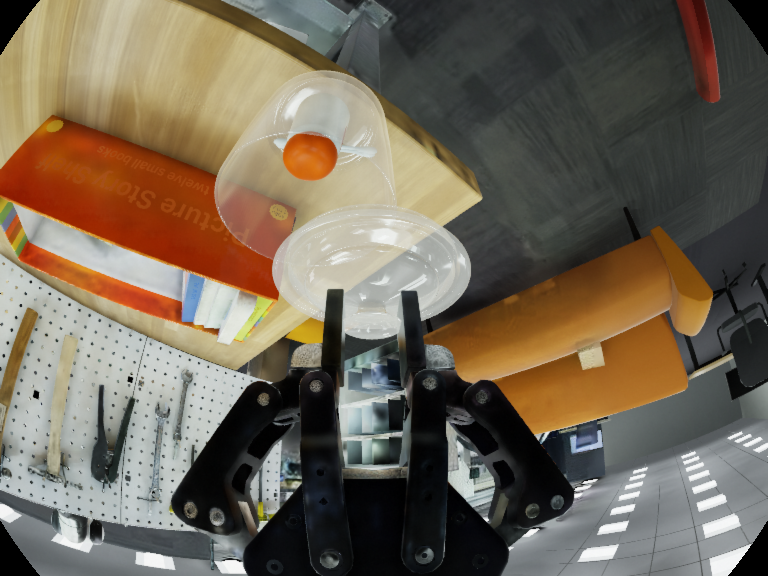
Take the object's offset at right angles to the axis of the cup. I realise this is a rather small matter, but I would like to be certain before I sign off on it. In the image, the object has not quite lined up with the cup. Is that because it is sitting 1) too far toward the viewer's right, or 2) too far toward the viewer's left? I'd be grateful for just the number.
1

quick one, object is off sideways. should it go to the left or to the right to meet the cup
to the left

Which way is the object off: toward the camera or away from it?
Away from the camera, 16 mm.

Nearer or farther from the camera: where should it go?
nearer
